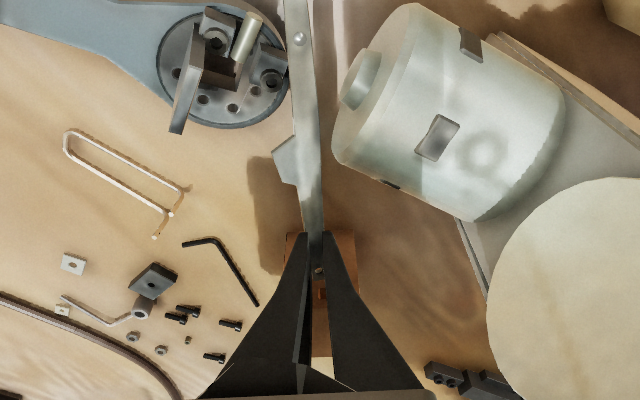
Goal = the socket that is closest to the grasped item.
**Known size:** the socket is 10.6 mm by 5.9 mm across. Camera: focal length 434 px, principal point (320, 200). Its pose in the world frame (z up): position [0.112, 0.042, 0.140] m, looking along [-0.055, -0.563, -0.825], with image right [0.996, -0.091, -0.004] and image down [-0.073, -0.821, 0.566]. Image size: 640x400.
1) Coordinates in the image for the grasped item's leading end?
(319, 278)

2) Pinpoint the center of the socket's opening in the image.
(331, 293)

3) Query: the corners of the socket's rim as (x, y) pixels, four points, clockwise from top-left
(318, 288), (344, 287), (345, 298), (318, 299)

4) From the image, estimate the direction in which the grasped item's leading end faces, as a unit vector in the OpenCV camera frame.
[0.07, 0.82, 0.57]

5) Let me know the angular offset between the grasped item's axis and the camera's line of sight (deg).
44.9°

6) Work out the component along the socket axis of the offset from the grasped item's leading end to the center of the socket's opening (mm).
7 mm

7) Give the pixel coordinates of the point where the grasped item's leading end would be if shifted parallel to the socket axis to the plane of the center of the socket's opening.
(320, 290)

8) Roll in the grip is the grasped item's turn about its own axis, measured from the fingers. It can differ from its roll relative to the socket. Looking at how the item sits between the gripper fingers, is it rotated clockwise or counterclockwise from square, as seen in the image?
Counterclockwise

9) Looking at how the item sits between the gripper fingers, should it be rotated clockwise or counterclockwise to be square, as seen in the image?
Clockwise

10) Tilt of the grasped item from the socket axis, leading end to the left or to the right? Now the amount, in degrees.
Right, 1.2°

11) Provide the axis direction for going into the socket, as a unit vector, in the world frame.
[-0.04, -1.00, 0.00]

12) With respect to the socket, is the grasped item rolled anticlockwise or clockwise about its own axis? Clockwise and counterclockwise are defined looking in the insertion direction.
Anticlockwise

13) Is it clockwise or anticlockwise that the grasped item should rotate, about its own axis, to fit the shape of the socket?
Clockwise

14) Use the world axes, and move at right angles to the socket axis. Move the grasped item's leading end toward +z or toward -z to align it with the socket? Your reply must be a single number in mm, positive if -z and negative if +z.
-1

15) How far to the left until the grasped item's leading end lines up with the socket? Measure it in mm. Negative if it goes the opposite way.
-4

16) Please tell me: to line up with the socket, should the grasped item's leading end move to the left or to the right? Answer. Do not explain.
Right

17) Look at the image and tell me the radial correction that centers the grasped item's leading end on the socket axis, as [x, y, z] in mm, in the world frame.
[4.2, -0.2, 1.4]

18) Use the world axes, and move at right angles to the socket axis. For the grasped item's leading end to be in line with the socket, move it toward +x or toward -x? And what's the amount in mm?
+x, 4 mm

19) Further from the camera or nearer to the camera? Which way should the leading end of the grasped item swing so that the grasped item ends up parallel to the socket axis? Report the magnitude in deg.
Nearer, 0.5°

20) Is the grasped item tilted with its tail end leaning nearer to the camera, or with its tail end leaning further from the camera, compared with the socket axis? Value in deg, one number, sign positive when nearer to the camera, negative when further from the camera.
+0.5

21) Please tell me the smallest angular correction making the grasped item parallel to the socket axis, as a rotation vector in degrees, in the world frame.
[-1, 0, -1]
